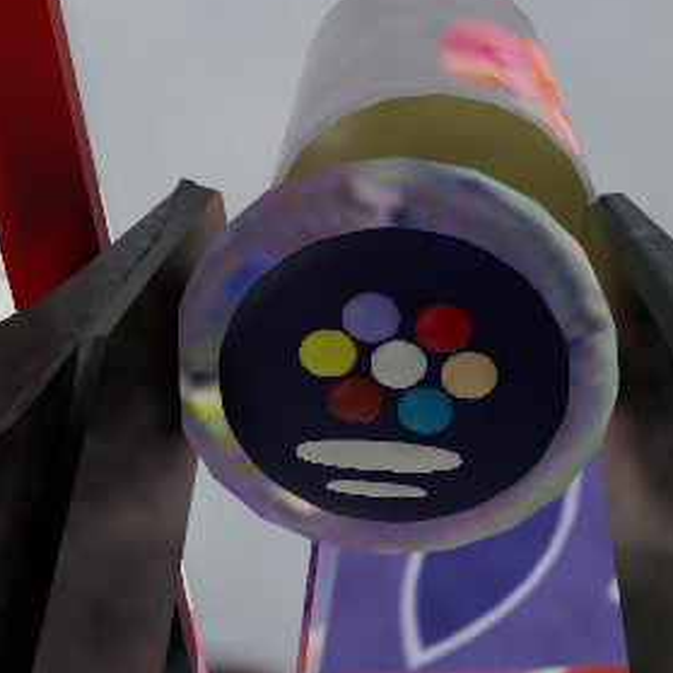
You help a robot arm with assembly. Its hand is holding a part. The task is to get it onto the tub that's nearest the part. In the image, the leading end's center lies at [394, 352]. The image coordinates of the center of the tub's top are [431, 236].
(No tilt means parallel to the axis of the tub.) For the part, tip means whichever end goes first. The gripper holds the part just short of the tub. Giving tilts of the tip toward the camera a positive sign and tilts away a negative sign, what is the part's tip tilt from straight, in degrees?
-4.3°

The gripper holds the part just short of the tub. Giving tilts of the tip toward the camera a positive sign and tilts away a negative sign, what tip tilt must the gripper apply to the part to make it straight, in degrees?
+4.3°

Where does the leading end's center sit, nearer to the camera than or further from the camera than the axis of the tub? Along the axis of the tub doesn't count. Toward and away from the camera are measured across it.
nearer

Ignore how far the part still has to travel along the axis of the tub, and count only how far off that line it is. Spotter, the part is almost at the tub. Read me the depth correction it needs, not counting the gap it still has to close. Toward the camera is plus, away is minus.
-2.1 mm
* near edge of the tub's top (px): [430, 142]
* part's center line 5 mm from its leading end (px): [393, 380]
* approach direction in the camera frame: [0.02, -0.43, 0.90]
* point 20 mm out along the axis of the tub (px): [435, 337]
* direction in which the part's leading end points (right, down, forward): [0.02, -0.36, 0.93]
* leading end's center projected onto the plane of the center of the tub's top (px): [395, 223]
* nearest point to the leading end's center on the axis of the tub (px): [436, 366]
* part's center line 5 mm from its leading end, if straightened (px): [393, 383]
